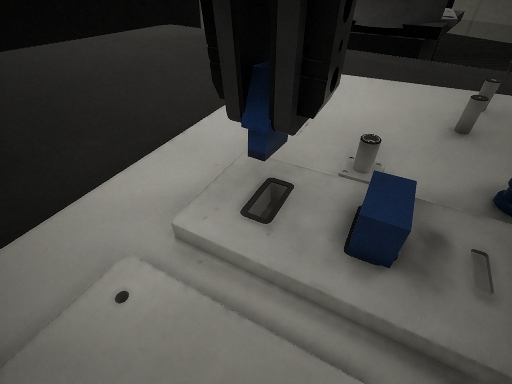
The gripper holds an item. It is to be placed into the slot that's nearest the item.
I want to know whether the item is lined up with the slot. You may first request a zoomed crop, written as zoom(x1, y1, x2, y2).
zoom(180, 110, 340, 270)
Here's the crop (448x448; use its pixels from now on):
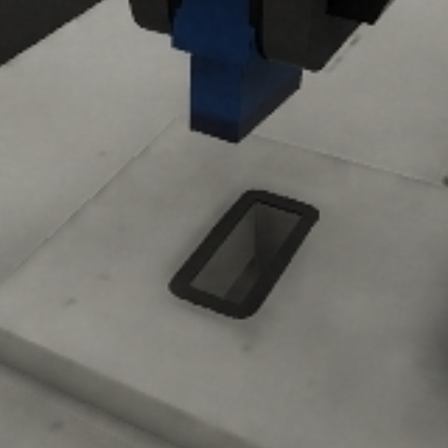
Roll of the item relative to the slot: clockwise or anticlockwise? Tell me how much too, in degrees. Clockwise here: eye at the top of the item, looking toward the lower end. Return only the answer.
clockwise, 1°
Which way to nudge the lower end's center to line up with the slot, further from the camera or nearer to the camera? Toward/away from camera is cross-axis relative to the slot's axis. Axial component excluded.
nearer
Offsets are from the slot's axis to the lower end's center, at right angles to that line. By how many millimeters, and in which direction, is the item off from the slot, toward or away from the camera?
8.2 mm away from the camera
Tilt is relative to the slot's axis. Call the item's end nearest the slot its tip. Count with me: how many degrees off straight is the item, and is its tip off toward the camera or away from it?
4 degrees, toward the camera.
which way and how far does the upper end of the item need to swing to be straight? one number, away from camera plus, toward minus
-4°
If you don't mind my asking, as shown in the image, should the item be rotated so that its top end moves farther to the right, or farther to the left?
Its top end should move 3° farther to the left.
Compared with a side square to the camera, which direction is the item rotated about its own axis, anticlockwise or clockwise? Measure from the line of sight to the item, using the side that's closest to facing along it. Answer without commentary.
clockwise
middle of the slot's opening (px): (248, 247)
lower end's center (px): (248, 107)
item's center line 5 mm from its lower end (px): (250, 69)
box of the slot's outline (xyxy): [185, 198, 304, 305]
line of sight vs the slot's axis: 48°
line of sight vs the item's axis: 63°
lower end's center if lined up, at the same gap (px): (249, 144)
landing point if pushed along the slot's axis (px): (246, 207)
